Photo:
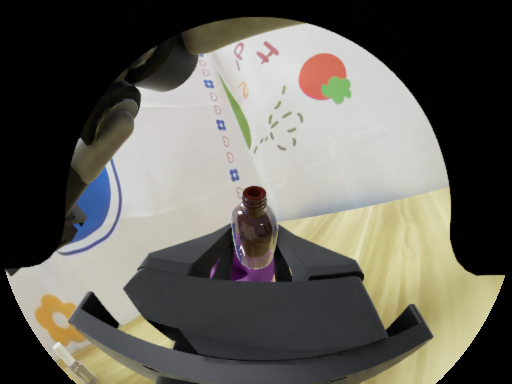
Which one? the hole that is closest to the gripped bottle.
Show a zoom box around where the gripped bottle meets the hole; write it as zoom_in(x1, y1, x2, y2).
zoom_in(170, 160, 320, 310)
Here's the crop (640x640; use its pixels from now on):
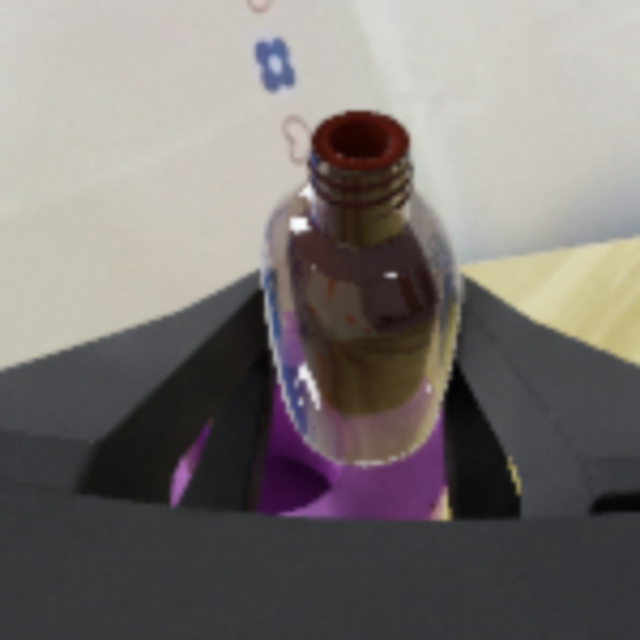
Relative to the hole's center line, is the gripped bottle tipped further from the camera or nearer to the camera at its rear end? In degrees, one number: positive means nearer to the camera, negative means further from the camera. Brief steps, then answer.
If it were straight, the gripped bottle would be seen about 42° from end-on
It's seen about 34° from end-on
Its rear end leans 42 - 34 = 8° nearer to the camera, so its leading end points further from the camera
So: 8
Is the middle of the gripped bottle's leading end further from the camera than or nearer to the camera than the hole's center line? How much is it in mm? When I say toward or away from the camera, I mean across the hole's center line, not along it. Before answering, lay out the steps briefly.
Leading end at [358, 388], hole at [261, 433]
Gap along the axis ≈ 13.5 mm
Pushed straight in, it lands at [358, 437]
Its miss has a component of 9.0 px nearer to the camera
Scale that way ≈ 4.3 px/mm
Offset = 9.0 / 4.3 = 2.1 mm
So: Nearer, 2.1 mm
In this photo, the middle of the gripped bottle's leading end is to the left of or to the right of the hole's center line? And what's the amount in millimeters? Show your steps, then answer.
Leading end at [358, 388], hole at [261, 433]
Gap along the axis ≈ 13.5 mm
Pushed straight in, it lands at [358, 437]
Its miss has a component of 96.7 px to the right
Scale that way ≈ 5.6 px/mm
Offset = 96.7 / 5.6 = 17.3 mm
So: Right, 17.3 mm
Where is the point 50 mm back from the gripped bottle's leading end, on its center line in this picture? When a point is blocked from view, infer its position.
[360, 154]
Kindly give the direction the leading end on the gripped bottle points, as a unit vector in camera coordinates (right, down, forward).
[-0.01, 0.79, 0.61]
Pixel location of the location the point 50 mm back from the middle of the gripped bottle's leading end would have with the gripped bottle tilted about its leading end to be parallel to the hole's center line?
[360, 123]
